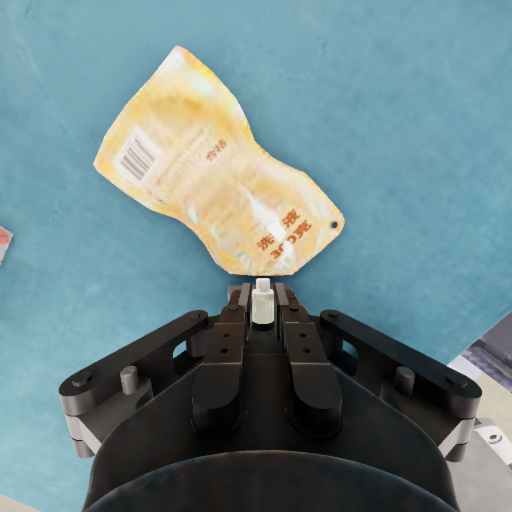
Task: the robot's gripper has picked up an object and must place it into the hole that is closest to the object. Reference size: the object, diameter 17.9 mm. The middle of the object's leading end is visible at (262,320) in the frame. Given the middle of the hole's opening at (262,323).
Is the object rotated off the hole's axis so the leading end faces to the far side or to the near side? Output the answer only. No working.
Near side
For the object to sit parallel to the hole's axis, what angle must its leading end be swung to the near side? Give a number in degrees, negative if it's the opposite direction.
-13
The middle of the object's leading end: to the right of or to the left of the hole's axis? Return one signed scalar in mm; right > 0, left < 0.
+0.5
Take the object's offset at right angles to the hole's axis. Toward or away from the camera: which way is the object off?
Toward the camera
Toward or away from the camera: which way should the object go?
Away from the camera
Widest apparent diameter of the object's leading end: 22 px
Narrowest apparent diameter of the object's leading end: 8 px
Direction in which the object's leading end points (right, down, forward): [-0.01, 1.00, 0.06]
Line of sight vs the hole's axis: 57°
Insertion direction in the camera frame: [-0.01, 0.96, 0.29]
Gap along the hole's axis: 3.7 mm
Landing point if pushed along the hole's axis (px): (262,325)
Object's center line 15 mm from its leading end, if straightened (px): (263,300)
